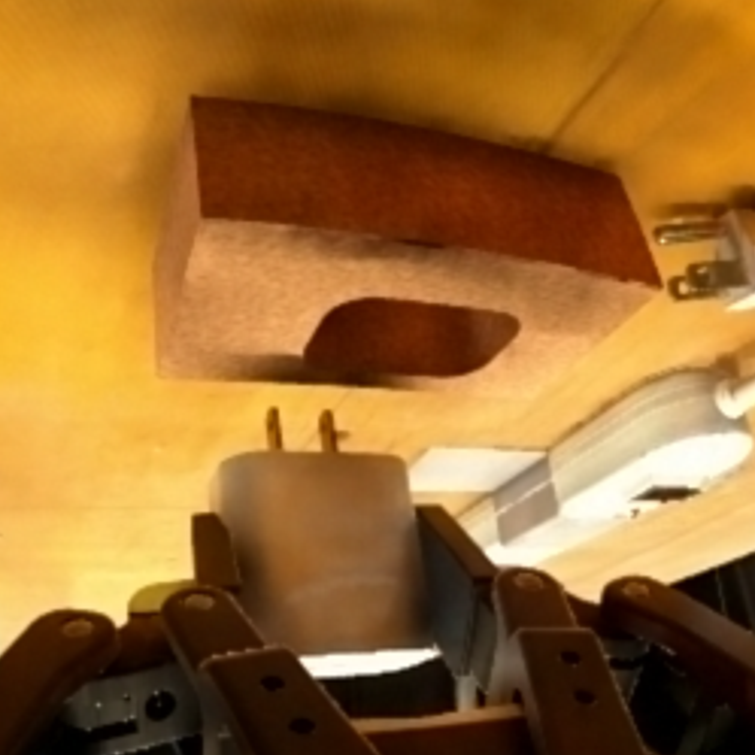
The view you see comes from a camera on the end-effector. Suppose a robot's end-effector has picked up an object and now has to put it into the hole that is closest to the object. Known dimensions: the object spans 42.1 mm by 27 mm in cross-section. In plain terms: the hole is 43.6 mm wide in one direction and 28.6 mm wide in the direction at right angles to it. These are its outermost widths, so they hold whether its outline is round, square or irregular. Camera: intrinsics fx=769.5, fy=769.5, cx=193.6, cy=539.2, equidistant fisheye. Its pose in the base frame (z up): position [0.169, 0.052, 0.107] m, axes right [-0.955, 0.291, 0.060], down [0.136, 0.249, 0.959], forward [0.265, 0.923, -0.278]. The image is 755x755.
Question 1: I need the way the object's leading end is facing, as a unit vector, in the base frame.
[0.02, 0.03, -1.00]

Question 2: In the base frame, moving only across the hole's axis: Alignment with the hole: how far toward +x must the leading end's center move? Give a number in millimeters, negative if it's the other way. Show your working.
Move to the right ≈ 26.9 mm, along [-1.00, 0.03, 0.00]
Move further from the camera ≈ -18.0 mm, along [0.03, 1.00, 0.00]
x: 26.9 × -1.0 + -18.0 × 0.03 = -27.4 mm
Answer: -27.4

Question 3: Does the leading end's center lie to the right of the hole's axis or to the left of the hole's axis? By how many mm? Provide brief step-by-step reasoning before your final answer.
Leading end at (298, 410), hole at (413, 341)
Gap along the axis ≈ 3.4 mm
Pushed straight in, it lands at (296, 397)
Its miss has a component of 124.5 px to the left
Scale that way ≈ 4.63 px/mm
Offset = 124.5 / 4.63 = 26.9 mm
Answer: Left, 26.9 mm

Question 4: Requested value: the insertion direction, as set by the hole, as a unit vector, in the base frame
[0.00, 0.00, -1.00]

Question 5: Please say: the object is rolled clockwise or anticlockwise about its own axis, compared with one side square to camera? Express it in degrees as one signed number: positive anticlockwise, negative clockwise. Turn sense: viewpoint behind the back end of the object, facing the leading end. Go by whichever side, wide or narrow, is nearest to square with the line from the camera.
-21

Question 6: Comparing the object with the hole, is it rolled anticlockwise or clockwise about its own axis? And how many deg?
Clockwise, 1 degree

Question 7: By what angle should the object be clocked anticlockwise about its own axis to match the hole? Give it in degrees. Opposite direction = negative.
1

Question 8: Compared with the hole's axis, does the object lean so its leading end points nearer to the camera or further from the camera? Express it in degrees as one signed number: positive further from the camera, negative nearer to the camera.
1

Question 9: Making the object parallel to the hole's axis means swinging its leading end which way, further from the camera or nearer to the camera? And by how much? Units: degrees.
Nearer, 1 degree

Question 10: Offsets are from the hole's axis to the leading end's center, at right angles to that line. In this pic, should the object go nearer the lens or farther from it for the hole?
Nearer

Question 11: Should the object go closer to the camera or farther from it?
Closer

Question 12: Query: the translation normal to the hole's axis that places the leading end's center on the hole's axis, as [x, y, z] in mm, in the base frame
[-27.5, -17.0, 0.0]

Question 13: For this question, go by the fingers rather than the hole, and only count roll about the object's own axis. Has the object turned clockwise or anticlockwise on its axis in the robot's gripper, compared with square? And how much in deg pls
Clockwise, 10 degrees

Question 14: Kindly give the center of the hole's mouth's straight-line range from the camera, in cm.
16.0 cm

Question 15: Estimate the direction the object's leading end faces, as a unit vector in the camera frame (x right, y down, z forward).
[-0.07, -0.95, 0.30]

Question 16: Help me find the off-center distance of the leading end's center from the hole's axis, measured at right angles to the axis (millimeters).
32.3 mm
